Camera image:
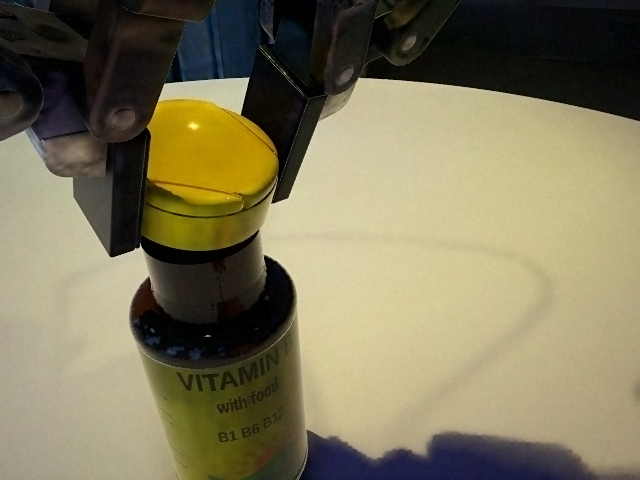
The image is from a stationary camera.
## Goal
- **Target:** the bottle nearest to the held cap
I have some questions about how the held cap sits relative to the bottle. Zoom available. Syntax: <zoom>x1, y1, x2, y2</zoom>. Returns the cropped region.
<zoom>90, 70, 360, 340</zoom>
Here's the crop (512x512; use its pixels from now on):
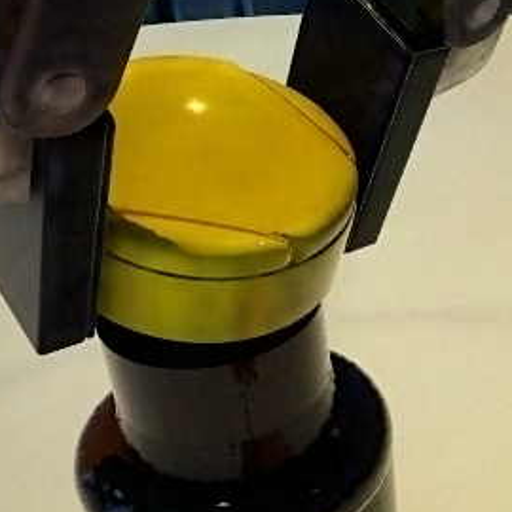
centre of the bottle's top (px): [210, 301]
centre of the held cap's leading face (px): [199, 236]
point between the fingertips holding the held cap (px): [188, 248]
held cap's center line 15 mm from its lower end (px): [206, 150]
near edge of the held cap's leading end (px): [210, 343]
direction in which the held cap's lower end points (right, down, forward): [-0.23, 0.68, 0.70]
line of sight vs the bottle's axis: 58°
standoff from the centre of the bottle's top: 10 mm
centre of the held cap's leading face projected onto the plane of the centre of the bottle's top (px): [211, 300]
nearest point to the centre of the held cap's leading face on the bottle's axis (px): [198, 238]
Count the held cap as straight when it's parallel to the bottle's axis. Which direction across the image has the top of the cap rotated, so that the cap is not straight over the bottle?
Right
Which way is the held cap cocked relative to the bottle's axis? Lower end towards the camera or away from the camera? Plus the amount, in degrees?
away, 15°
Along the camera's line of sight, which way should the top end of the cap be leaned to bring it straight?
Away from the camera
